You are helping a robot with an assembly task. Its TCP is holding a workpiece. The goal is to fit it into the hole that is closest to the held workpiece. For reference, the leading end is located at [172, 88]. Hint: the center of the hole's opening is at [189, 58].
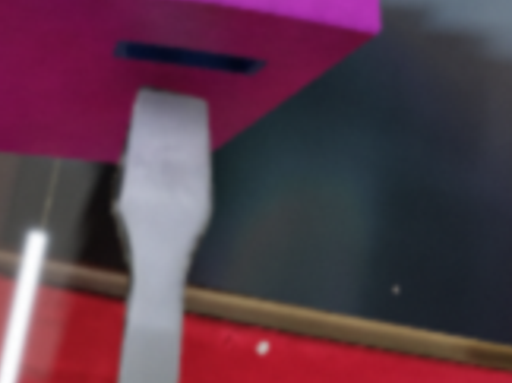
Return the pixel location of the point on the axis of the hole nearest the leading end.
[189, 74]
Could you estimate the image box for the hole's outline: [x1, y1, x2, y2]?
[122, 42, 258, 73]
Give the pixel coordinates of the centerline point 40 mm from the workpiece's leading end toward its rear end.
[150, 376]
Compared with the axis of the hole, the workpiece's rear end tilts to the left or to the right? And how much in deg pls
0°
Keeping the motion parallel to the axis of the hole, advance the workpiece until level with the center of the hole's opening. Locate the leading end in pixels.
[173, 72]
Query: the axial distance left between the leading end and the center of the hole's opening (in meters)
0.002 m
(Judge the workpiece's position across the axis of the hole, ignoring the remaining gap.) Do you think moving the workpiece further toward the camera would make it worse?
No
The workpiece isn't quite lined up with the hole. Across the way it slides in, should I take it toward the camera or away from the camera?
toward
